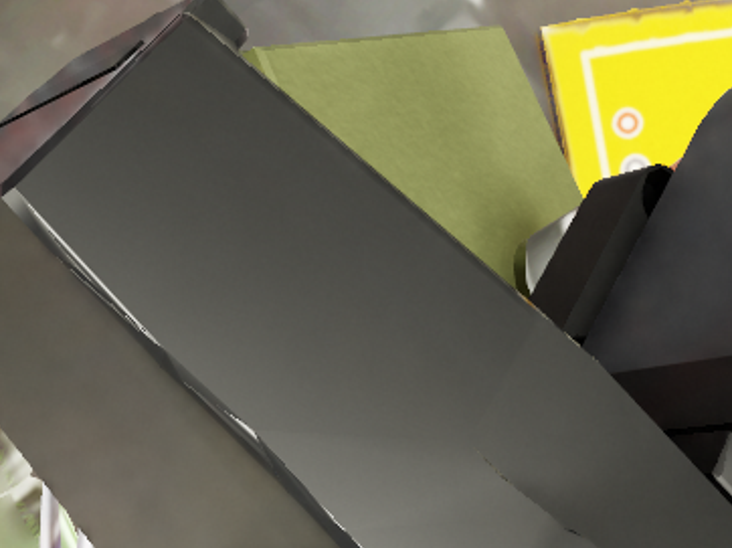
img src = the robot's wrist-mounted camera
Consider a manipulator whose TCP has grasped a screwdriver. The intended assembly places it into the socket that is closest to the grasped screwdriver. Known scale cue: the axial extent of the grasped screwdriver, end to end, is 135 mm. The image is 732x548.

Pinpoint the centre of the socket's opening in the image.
(551, 289)

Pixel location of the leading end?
(542, 291)

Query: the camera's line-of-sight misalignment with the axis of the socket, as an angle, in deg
57

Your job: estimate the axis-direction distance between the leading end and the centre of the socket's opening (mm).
0.8

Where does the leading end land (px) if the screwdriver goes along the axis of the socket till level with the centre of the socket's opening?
(538, 294)

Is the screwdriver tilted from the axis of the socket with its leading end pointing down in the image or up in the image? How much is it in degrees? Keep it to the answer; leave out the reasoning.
3 degrees down

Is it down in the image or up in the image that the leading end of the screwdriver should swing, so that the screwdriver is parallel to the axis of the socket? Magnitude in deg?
3 degrees up

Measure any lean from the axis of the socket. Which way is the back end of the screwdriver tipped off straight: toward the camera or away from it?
The back end is tipped away from the camera.

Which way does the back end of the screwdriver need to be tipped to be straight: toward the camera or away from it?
The back end needs to be tipped toward the camera.

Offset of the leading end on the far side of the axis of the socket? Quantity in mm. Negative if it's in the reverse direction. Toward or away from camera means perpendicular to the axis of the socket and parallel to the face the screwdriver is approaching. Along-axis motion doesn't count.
-3.4
